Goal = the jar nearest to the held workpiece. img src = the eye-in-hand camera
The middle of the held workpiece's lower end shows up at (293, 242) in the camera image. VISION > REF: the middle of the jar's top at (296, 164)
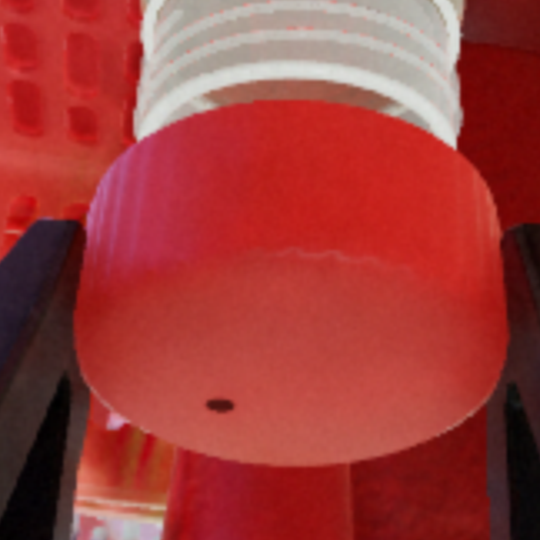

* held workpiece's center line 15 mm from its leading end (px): (290, 363)
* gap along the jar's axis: 8.4 mm
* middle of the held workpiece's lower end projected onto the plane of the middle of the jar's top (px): (295, 175)

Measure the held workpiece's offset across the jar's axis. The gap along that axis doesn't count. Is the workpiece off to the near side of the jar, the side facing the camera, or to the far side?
far

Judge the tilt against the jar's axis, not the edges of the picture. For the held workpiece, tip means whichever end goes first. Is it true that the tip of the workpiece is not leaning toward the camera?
Yes
